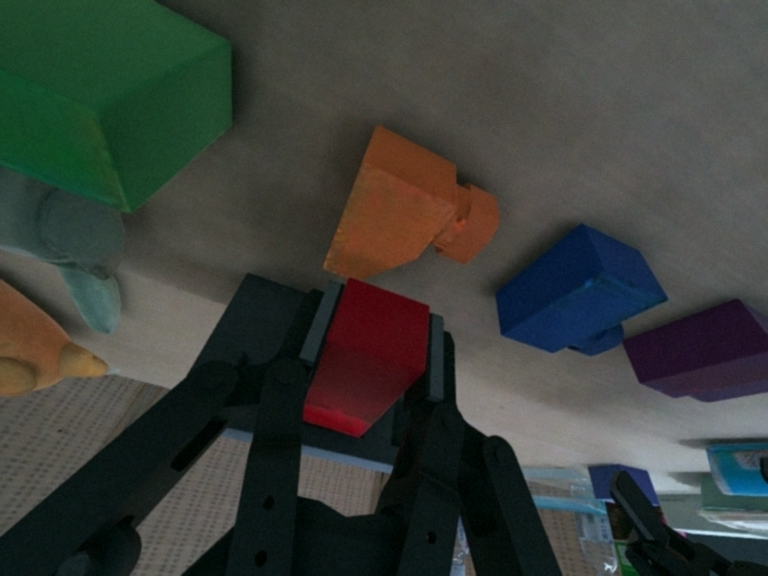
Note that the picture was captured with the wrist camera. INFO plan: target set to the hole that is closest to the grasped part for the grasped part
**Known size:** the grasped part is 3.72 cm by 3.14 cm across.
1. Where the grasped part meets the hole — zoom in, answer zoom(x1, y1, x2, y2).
zoom(220, 300, 430, 510)
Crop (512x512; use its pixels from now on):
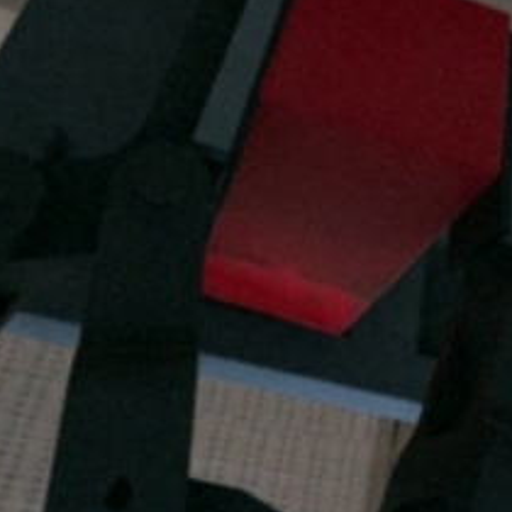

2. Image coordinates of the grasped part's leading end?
(285,250)

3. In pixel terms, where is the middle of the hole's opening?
(291,249)

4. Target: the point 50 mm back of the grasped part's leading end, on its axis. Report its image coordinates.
(334,166)

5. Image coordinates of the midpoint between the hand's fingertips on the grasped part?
(387,48)

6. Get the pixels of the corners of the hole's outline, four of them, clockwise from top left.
(236,167), (371,207), (349,337), (197,300)

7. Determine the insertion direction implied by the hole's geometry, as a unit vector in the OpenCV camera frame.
[-0.39, 0.54, 0.75]

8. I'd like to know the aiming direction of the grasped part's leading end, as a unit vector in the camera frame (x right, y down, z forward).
[-0.31, 0.63, 0.71]

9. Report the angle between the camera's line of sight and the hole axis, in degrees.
19.7°

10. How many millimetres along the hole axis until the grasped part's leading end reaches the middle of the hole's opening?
2.5 mm

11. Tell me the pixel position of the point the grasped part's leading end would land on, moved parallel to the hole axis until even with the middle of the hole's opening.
(282,253)

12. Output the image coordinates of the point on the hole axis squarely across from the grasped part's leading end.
(294,247)

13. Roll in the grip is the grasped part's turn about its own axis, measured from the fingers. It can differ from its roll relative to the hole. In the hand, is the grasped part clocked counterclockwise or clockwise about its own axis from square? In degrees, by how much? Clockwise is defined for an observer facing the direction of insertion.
clockwise, 1.8°

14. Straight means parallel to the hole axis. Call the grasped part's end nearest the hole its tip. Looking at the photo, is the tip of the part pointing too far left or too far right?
It's pointing too far right.

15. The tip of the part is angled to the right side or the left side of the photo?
It is angled to the right side.

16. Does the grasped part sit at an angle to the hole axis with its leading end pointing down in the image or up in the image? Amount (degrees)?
down, 5.4°

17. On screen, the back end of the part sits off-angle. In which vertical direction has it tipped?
Up

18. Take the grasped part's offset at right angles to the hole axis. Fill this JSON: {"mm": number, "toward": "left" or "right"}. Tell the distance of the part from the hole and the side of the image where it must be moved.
{"mm": 2.2, "toward": "right"}

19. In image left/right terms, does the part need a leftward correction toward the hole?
No

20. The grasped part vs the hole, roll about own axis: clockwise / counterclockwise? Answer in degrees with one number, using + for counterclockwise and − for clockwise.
-3.5

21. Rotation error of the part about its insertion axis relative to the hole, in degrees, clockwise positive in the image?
+3.5

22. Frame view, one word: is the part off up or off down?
down
